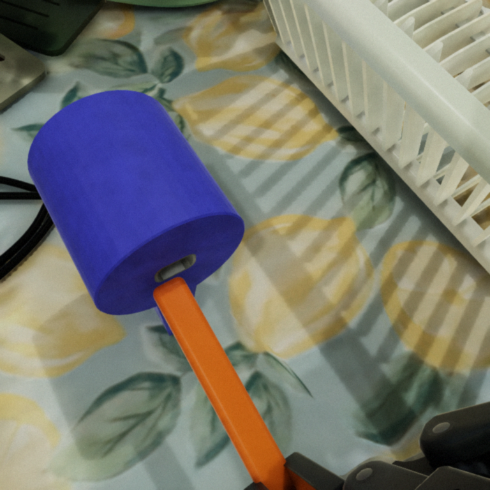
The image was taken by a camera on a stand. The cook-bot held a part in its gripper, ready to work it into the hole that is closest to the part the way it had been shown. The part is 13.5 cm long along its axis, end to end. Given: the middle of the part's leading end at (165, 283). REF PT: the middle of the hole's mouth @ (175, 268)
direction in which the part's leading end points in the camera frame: [-0.51, -0.84, 0.18]
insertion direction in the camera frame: [-0.53, -0.78, 0.33]
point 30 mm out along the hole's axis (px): (222, 346)
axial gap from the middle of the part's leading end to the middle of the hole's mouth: 3.0 mm
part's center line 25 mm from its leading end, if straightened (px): (204, 349)
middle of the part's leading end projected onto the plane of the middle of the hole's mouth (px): (161, 275)
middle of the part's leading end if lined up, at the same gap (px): (180, 275)

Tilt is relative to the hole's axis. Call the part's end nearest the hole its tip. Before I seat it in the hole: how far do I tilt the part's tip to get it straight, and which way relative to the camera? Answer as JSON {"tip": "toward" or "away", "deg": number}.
{"tip": "away", "deg": 9}
